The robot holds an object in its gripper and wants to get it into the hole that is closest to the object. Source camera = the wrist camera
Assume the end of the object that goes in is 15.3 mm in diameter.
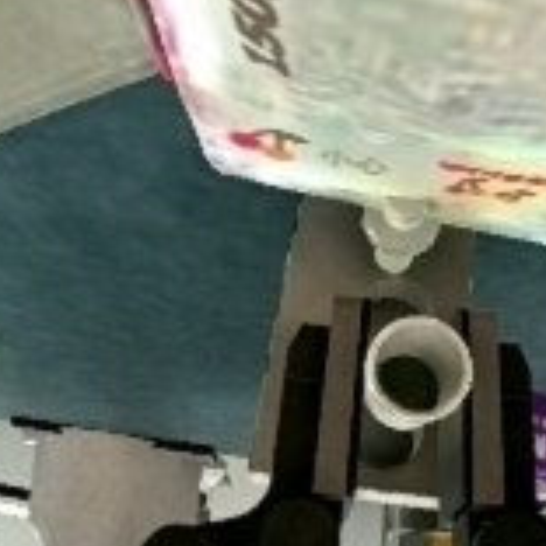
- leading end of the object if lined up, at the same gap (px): [401, 392]
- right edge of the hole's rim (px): [422, 430]
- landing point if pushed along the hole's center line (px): [383, 428]
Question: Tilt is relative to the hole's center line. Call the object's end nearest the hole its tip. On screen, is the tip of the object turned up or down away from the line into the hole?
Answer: up
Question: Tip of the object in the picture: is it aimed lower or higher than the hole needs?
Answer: higher
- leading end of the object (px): [402, 392]
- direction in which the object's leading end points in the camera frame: [-0.16, 0.31, 0.94]
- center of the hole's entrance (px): [382, 428]
